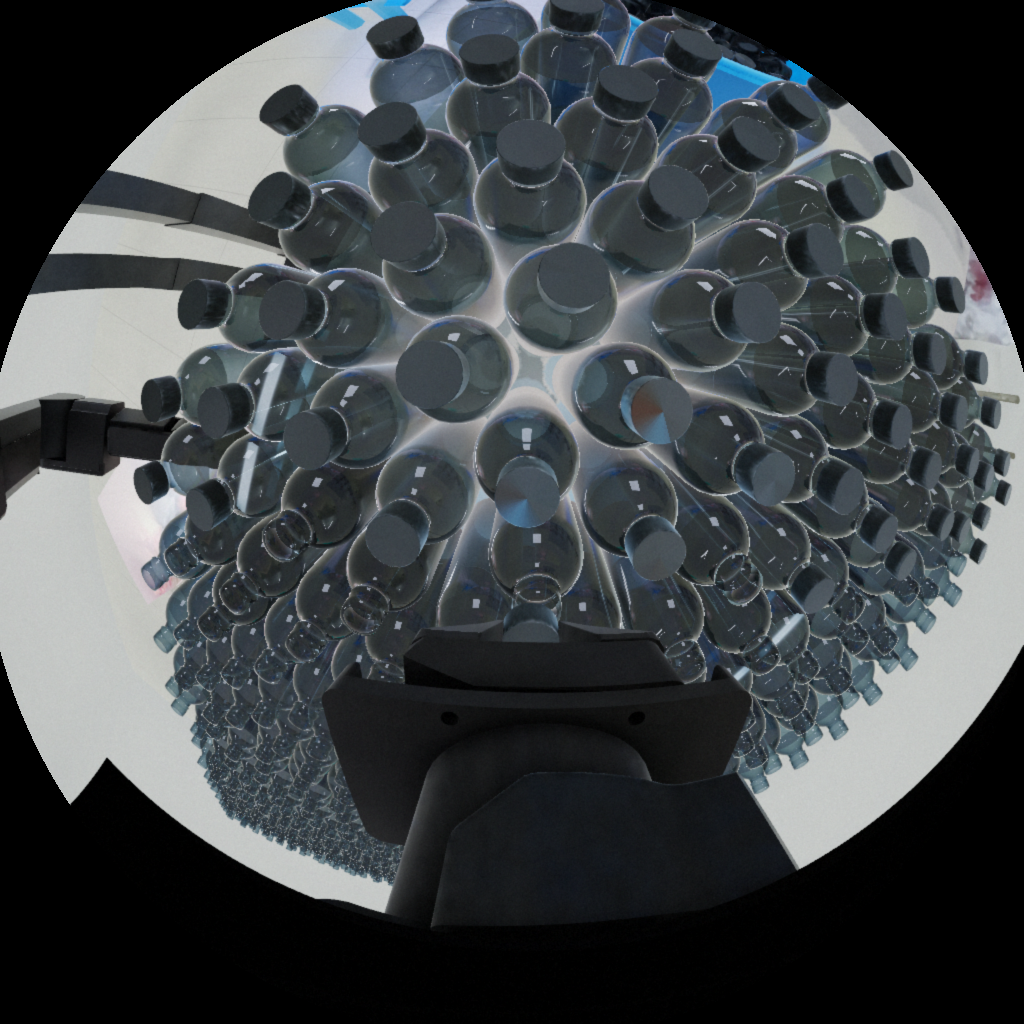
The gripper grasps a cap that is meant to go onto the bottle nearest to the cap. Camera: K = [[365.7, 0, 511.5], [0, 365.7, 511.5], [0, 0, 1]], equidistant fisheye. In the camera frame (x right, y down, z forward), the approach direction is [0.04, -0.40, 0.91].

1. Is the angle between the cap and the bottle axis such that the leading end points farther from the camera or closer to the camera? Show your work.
Leading end at [530, 625]
10 mm back along its center line: [530, 637]
If it were straight, that would be at [530, 639]
The difference has a component of 1.7 px closer to the camera
At about 1.46 px/mm, that's 1.7 / 1.46 = 1.2 mm
Its tail end leans asin(1.2 / 10) = 7° that way, so its leading end points farther from the camera
Answer: Farther
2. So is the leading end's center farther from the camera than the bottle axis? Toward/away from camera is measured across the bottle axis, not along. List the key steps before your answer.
Leading end at [530, 625], bottle at [537, 613]
Gap along the axis ≈ 4.9 mm
Pushed straight on, it lands at [530, 619]
Its miss has a component of 5.8 px farther from the camera
Scale that way ≈ 1.45 px/mm
Offset = 5.8 / 1.45 = 4.0 mm
Answer: Yes
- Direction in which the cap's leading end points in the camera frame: [0.03, -0.29, 0.96]
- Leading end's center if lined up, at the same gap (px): [538, 619]
